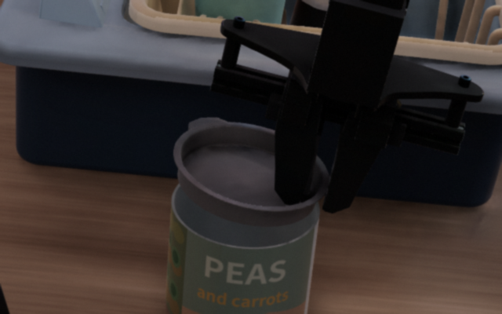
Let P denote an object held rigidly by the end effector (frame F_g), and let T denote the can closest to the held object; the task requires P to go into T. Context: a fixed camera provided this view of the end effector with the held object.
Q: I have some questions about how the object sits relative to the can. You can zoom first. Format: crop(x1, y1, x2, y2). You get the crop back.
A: crop(120, 54, 380, 314)
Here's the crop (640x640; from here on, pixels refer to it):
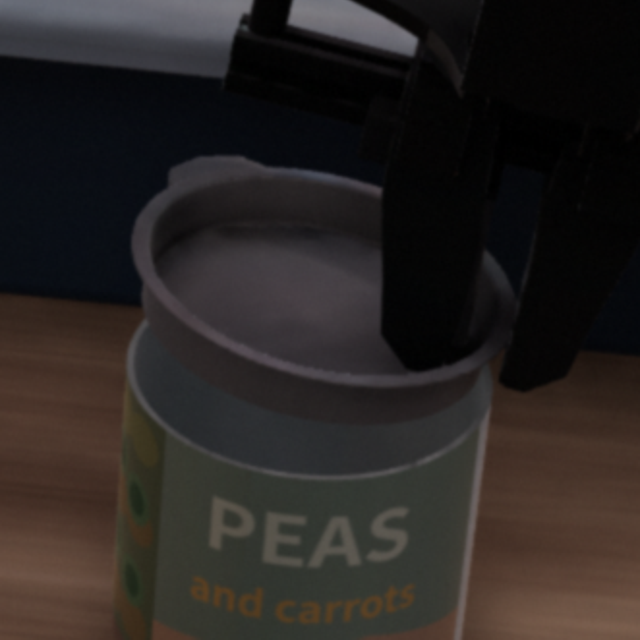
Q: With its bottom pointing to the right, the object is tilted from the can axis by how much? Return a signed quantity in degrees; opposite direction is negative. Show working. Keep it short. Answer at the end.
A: Bottom at x=313, y=323
10 mm back along its center line: x=325, y=274
If it were straight, that would be at x=318, y=274
The difference has a component of 7.2 px to the right
At about 5.93 px/mm, that's 7.2 / 5.93 = 1.2 mm
Its back end leans asin(1.2 / 10) = 7° that way, so its bottom points to the left
Answer: -7
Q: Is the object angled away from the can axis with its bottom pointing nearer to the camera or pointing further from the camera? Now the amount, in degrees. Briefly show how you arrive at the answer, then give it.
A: Bottom at x=313, y=323
10 mm back along its center line: x=325, y=274
If it were straight, that would be at x=318, y=274
The difference has a component of 1.0 px further from the camera
At about 3.23 px/mm, that's 1.0 / 3.23 = 0.3 mm
Its back end leans asin(0.3 / 10) = 2° that way, so its bottom points nearer to the camera
Answer: 2° nearer
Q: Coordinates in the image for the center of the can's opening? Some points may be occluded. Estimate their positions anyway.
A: x=309, y=370
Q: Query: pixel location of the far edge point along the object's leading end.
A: x=321, y=234
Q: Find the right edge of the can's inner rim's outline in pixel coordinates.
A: x=486, y=387
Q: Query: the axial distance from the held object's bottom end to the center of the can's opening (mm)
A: 9.7
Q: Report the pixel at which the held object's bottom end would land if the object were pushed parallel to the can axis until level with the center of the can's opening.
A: x=308, y=370
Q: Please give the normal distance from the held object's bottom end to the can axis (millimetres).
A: 0.2
